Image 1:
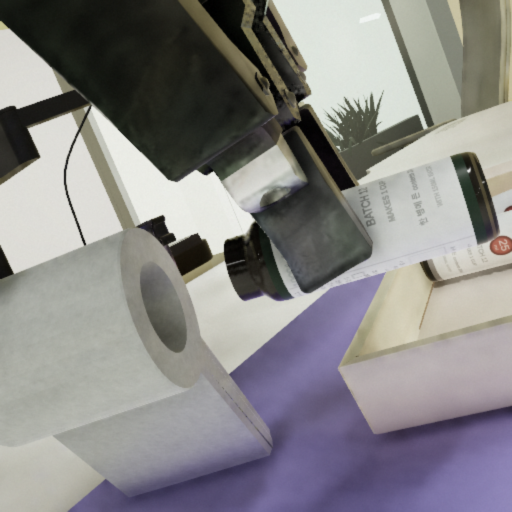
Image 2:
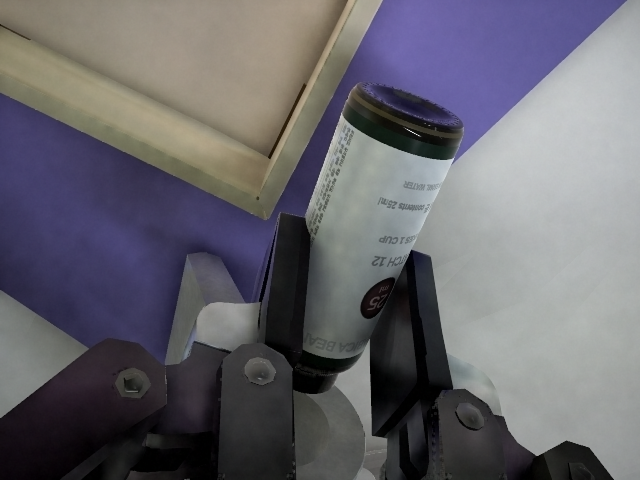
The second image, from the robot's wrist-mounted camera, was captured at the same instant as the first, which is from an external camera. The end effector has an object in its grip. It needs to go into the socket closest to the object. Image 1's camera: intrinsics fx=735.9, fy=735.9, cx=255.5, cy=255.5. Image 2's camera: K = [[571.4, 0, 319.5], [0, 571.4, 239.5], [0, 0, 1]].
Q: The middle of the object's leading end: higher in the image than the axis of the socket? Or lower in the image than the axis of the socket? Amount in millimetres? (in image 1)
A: 2.7 mm higher
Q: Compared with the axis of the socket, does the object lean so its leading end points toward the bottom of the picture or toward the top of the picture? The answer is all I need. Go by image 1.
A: up
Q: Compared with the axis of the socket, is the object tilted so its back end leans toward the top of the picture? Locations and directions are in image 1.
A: no
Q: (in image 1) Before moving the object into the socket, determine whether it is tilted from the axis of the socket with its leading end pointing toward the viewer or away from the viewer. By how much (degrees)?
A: 1° away
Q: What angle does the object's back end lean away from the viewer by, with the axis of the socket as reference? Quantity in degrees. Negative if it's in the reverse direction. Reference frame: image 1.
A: -1
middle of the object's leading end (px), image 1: [236, 269]
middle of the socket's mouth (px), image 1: [164, 306]
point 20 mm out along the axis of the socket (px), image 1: [227, 283]
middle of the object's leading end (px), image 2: [302, 366]
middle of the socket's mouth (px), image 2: [281, 422]
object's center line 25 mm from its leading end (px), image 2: [335, 287]
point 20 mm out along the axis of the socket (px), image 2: [301, 371]
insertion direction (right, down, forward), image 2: [-0.28, 0.82, 0.50]
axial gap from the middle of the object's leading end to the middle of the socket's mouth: 24.0 mm
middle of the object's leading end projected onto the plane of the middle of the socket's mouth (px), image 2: [278, 429]
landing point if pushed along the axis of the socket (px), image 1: [161, 297]
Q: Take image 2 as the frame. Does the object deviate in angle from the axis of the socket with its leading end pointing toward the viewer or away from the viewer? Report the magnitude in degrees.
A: 3° toward
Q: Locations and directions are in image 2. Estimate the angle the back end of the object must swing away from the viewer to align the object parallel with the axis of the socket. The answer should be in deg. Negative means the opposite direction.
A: -3
